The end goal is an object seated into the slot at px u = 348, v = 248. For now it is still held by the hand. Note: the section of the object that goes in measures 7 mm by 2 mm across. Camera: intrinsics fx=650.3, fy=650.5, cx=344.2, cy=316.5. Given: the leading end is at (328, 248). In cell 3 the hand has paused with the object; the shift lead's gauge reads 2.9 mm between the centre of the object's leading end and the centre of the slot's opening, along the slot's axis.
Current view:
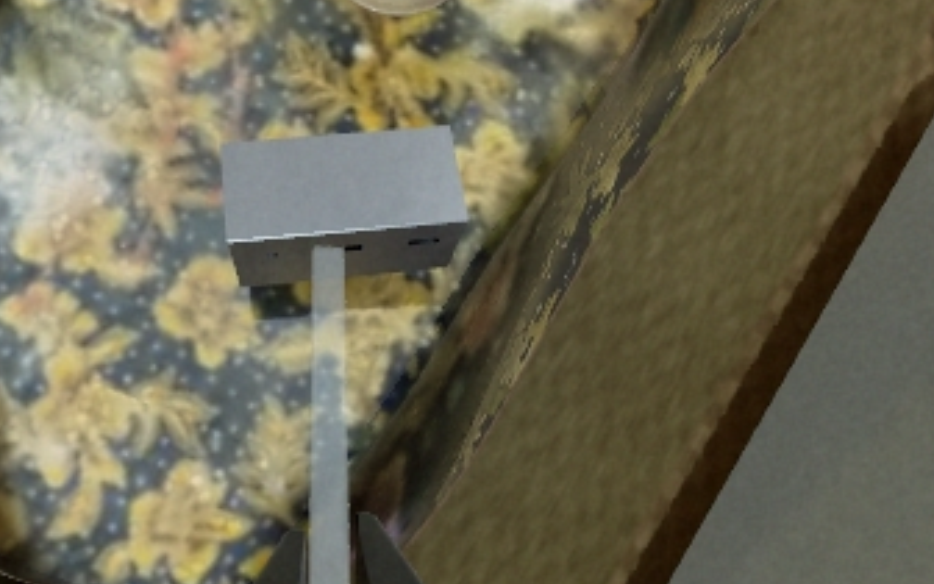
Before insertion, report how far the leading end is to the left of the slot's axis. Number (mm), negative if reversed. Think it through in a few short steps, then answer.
Leading end at (328, 248), slot at (348, 248)
Gap along the axis ≈ 2.9 mm
Pushed straight in, it lands at (326, 236)
Its miss has a component of 19.5 px to the left
Scale that way ≈ 4.36 px/mm
Offset = 19.5 / 4.36 = 4.5 mm
Final answer: +4.5
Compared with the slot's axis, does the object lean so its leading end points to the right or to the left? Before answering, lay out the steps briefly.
Leading end at (328, 248)
50 mm back along its center line: (329, 471)
If it were straight, that would be at (357, 477)
The difference has a component of 25.0 px to the left
At about 5.24 px/mm, that's 25.0 / 5.24 = 4.8 mm
Its rear end leans asin(4.8 / 50) = 6° that way, so its leading end points to the right
Final answer: Right
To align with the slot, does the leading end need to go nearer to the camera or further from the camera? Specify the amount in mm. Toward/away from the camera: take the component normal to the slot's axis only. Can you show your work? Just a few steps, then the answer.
Leading end at (328, 248), slot at (348, 248)
Gap along the axis ≈ 2.9 mm
Pushed straight in, it lands at (326, 236)
Its miss has a component of 14.8 px nearer to the camera
Scale that way ≈ 1.93 px/mm
Offset = 14.8 / 1.93 = 7.7 mm
Final answer: 7.7 mm further
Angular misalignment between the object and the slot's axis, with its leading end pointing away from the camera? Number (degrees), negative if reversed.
+9
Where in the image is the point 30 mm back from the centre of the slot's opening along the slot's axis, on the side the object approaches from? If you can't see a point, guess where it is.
(365, 371)
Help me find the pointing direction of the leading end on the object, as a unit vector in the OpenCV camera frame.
[-0.02, -0.88, 0.48]
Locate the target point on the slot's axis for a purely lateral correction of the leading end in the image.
(349, 259)
